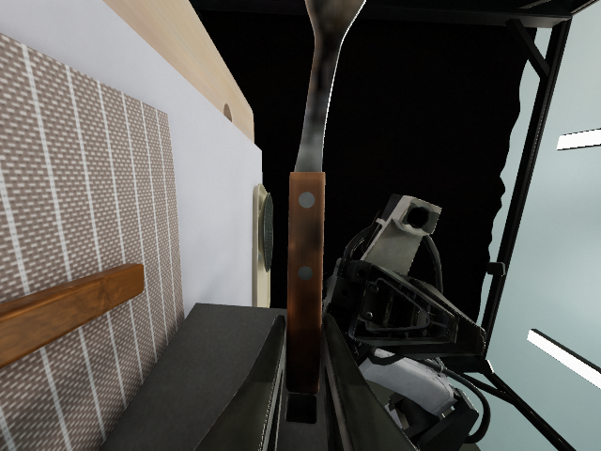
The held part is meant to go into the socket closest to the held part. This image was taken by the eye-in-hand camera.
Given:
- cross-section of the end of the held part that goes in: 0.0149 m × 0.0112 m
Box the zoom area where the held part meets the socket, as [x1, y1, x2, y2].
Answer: [210, 270, 390, 450]
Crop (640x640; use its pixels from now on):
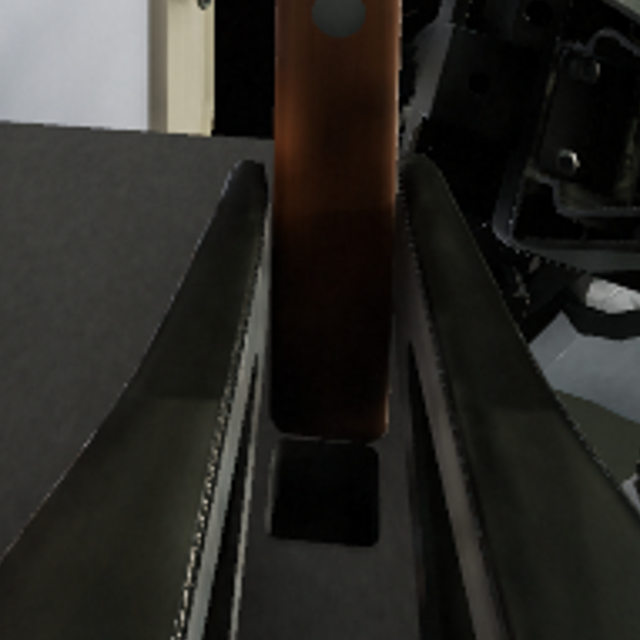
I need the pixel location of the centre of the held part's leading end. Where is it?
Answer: (330, 407)
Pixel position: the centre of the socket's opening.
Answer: (324, 489)
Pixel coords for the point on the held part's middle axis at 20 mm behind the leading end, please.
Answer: (335, 280)
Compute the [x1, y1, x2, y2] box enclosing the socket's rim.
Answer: [263, 436, 380, 548]
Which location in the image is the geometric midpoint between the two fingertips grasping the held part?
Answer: (332, 188)
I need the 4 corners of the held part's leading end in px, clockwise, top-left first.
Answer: (282, 365), (384, 376), (382, 453), (270, 440)
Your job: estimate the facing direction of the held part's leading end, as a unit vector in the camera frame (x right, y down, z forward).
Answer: [-0.03, 0.97, 0.25]
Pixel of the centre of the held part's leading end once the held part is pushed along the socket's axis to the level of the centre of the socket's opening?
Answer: (325, 483)
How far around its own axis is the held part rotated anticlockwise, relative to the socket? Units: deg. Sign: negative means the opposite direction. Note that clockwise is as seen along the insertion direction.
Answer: -3
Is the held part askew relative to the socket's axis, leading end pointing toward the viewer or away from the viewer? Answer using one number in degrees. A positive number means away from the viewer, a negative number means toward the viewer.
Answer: -12
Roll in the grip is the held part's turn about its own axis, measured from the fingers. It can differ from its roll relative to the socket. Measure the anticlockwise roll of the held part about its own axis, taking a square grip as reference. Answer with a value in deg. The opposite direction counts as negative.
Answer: -5
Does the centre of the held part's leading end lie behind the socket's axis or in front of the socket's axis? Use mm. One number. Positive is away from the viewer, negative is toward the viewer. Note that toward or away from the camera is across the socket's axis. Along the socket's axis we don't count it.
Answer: 0.7
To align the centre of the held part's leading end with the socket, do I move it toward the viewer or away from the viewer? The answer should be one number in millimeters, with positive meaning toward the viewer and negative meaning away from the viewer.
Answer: 0.7
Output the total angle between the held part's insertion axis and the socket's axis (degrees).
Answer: 12 degrees
